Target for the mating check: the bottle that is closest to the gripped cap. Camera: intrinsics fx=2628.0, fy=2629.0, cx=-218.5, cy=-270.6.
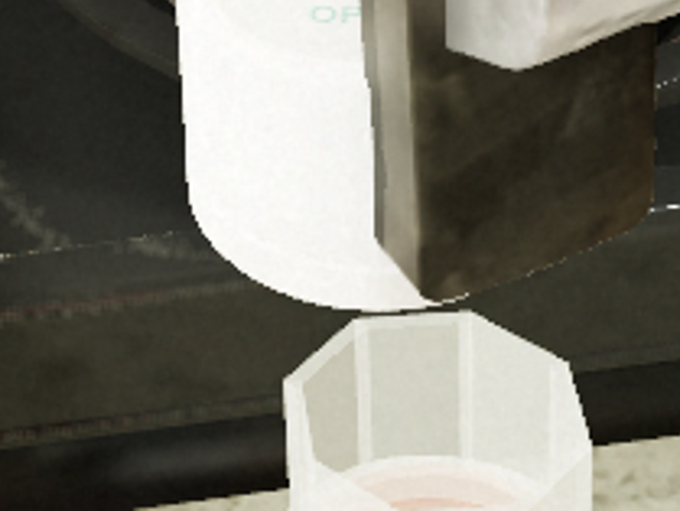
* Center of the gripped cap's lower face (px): (369, 184)
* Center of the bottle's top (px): (434, 412)
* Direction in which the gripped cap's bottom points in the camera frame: [0.14, 0.86, 0.50]
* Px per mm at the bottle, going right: 12.5
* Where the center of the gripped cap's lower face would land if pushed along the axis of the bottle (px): (373, 313)
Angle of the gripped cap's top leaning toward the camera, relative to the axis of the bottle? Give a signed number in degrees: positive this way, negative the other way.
0
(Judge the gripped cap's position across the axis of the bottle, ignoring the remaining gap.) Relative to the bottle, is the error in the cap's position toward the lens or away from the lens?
Away from the lens
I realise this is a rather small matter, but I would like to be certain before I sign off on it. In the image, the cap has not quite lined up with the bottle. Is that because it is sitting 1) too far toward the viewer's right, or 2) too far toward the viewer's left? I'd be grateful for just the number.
2
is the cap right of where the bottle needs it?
no
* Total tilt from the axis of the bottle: 1°
